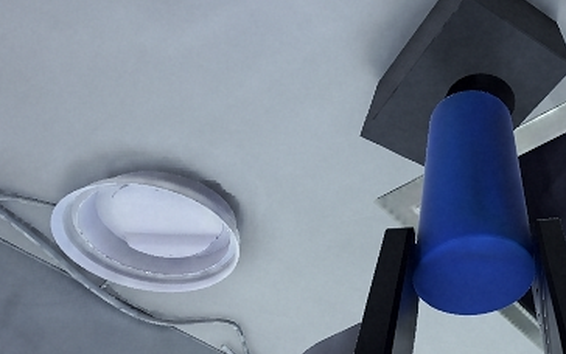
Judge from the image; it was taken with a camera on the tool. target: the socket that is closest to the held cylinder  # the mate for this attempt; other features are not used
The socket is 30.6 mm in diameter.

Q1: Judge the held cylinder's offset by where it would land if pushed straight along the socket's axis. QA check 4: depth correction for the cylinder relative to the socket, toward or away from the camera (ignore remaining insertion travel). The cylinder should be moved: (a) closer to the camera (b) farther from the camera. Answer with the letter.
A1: b

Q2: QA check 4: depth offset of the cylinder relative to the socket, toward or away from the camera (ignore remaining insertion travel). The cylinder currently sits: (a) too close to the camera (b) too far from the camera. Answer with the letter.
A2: a

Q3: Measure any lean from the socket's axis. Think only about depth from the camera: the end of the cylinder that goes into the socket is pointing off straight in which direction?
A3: Away from the camera

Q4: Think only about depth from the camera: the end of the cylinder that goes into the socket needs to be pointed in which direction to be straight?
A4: Toward the camera

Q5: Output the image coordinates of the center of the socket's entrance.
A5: [480, 103]

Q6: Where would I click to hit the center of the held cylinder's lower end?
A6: [470, 124]

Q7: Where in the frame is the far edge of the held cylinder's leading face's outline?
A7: [471, 156]

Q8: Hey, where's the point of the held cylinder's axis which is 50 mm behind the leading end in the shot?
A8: [475, 239]

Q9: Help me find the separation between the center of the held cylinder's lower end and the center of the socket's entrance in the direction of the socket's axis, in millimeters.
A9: 27.3 mm

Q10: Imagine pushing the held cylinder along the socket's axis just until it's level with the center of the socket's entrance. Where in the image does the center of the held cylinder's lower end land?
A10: [470, 83]
